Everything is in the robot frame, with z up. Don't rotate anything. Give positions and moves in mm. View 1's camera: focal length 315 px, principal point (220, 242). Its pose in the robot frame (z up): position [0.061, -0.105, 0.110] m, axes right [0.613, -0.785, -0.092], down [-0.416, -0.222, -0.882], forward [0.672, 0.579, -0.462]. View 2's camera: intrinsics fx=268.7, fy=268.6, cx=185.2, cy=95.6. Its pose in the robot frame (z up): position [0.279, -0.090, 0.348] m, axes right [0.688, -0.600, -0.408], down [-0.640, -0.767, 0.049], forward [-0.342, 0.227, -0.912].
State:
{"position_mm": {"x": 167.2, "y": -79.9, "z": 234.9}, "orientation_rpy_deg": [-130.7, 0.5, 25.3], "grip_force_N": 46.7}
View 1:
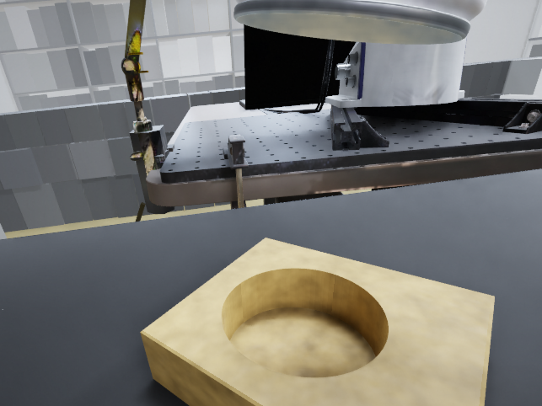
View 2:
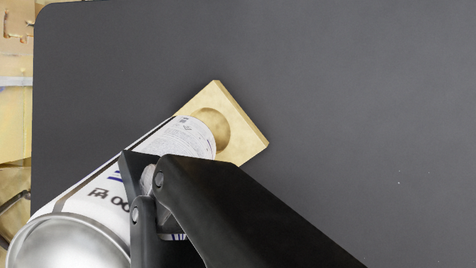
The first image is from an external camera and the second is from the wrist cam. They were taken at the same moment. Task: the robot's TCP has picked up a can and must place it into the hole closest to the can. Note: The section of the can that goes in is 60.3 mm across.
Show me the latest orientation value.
[-130.7, 0.5, 25.3]

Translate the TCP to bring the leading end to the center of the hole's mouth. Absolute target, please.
{"x": 156.9, "y": -75.5, "z": 143.5}

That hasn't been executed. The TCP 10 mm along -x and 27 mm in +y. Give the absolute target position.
{"x": 157.2, "y": -52.9, "z": 234.9}
